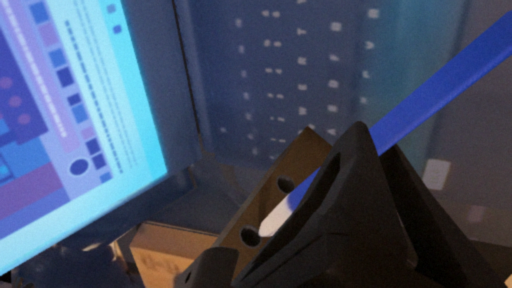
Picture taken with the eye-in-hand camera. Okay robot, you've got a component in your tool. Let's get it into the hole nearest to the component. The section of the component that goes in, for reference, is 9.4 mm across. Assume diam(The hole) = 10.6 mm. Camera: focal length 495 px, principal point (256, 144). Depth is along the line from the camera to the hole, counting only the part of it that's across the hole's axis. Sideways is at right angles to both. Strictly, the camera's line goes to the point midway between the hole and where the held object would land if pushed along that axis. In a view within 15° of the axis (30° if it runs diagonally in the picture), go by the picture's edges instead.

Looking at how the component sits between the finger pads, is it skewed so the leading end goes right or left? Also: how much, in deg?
0°
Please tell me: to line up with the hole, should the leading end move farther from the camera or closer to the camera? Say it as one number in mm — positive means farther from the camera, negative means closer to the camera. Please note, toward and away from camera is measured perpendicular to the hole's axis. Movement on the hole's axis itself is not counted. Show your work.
Leading end at (260, 234), hole at (250, 236)
Gap along the axis ≈ 1.4 mm
Pushed straight in, it lands at (259, 235)
Its miss has a component of 7.3 px farther from the camera
Scale that way ≈ 1.66 px/mm
Offset = 7.3 / 1.66 = 4.4 mm
Answer: -4.4
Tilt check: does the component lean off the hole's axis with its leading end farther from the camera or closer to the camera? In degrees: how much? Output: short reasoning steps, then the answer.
If it were straight, the component would be seen about 38° from end-on
It's seen about 36° from end-on
Its rear end leans 38 - 36 = 2° closer to the camera, so its leading end points farther from the camera
Answer: Farther, 2°
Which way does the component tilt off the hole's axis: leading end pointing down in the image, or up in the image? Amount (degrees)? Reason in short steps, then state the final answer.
Leading end at (260, 234)
50 mm back along its center line: (317, 188)
If it were straight, that would be at (316, 183)
The difference has a component of 4.0 px down in the image
At about 2.46 px/mm, that's 4.0 / 2.46 = 1.6 mm
Its rear end leans asin(1.6 / 50) = 2° that way, so its leading end points up in the image
Answer: Up, 2°
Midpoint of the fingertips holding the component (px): (365, 140)
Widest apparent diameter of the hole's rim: 22 px
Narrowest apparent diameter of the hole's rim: 17 px
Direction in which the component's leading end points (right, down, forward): [-0.45, 0.51, 0.73]
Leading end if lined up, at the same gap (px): (252, 235)
